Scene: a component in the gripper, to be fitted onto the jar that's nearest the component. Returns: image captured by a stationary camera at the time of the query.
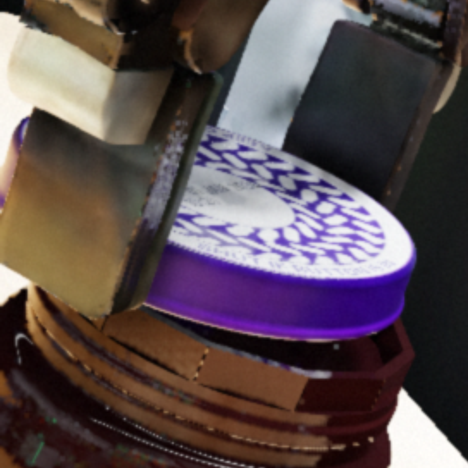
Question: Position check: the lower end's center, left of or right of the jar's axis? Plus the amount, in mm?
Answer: 8.0 mm left
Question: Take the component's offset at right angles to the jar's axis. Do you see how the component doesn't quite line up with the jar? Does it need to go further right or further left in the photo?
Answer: It needs to go further right.
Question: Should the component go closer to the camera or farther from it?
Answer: Closer
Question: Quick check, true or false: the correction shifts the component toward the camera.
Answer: True
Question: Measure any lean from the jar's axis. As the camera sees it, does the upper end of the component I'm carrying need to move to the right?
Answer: Yes
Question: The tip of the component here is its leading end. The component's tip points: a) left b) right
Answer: b
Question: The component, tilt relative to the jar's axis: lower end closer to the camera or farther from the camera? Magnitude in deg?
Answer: 1° farther
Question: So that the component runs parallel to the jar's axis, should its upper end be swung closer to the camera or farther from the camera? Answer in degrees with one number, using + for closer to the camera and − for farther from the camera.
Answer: -1
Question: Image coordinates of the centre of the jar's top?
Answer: (243, 282)
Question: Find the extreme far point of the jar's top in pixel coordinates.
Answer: (263, 228)
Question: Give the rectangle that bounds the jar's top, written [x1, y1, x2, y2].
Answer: [62, 195, 414, 379]
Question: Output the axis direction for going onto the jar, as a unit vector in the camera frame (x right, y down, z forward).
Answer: [-0.42, 0.87, 0.25]
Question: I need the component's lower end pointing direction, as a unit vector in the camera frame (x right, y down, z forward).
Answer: [-0.36, 0.89, 0.27]
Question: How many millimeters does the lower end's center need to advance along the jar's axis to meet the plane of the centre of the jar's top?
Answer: 3.5 mm
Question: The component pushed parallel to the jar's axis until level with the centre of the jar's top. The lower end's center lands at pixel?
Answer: (197, 260)
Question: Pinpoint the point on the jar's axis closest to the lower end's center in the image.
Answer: (251, 263)
